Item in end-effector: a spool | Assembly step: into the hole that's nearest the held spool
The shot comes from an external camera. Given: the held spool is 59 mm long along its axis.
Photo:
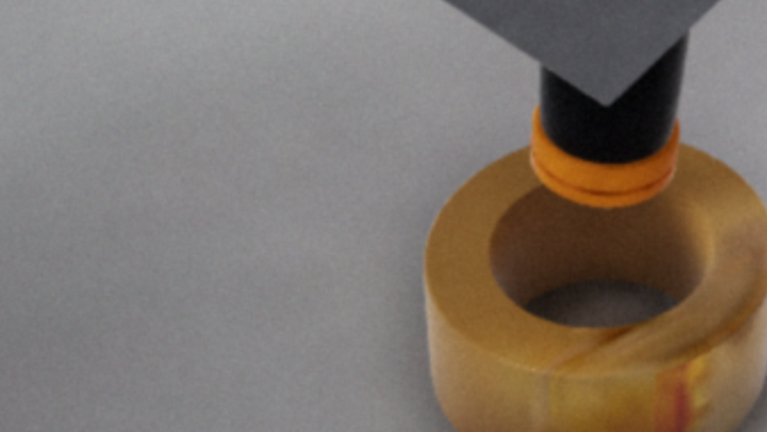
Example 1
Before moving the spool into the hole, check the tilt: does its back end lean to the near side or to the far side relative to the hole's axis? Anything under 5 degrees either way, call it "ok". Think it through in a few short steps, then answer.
If it were straight, the spool would be seen about 47° from end-on
It's seen about 49° from end-on
Its back end leans 49 - 47 = 2° to the far side, so its bottom points to the near side
=> ok
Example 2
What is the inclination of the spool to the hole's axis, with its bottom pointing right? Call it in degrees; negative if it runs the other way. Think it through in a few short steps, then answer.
Bottom at [602, 160]
10 mm back along its center line: [609, 96]
If it were straight, that would be at [602, 97]
The difference has a component of 6.7 px right
At about 8.53 px/mm, that's 6.7 / 8.53 = 0.8 mm
Its back end leans asin(0.8 / 10) = 5° that way, so its bottom points left
=> -5
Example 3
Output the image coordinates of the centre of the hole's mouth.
[601, 246]
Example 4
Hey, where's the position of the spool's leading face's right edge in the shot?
[675, 164]
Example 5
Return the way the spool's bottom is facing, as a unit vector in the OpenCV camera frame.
[-0.10, 0.71, 0.70]
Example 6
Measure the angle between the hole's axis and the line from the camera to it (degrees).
45
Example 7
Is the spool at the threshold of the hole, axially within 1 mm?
No
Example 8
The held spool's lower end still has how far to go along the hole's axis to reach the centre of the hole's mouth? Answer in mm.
14.1 mm
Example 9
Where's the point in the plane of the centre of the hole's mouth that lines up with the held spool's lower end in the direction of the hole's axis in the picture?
[603, 242]
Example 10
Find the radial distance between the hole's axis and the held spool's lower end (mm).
0.8
